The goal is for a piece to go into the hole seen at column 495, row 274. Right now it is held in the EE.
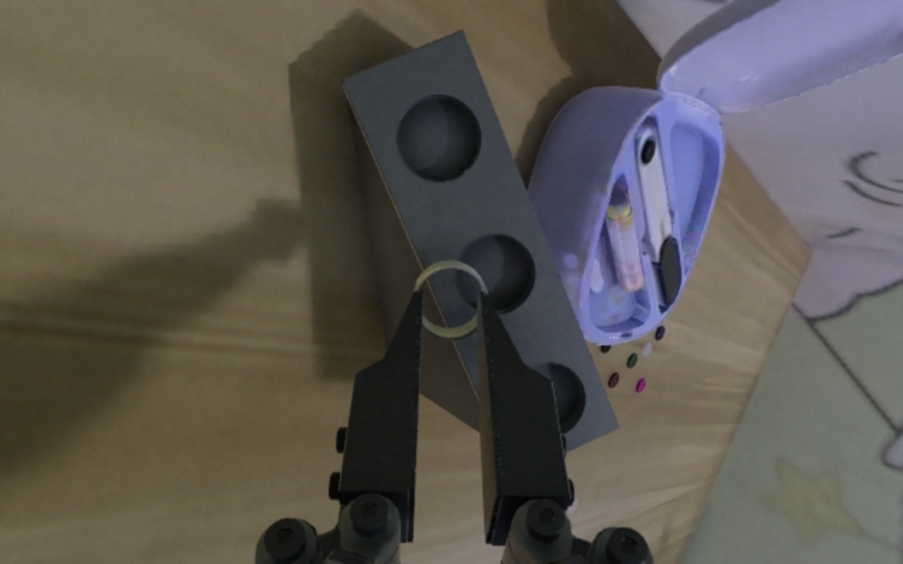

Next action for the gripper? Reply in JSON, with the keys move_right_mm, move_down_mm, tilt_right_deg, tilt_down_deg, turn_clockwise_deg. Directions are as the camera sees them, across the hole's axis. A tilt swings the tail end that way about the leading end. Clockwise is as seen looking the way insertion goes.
{"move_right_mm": 14.4, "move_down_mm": -4.6, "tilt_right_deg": 4, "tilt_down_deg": -1, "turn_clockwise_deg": 0}
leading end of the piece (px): (449,295)
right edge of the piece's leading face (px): (485,295)
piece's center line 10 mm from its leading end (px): (450,302)
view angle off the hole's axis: 13°
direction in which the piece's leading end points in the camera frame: [-0.04, -0.14, 0.99]

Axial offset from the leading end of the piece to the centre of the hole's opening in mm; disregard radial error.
Can't tell exactly from nearly end-on: roughly 3 to 21 mm. A side view would help.
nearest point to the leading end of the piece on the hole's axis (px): (501,278)
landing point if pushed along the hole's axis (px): (445,291)
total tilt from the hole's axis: 4°
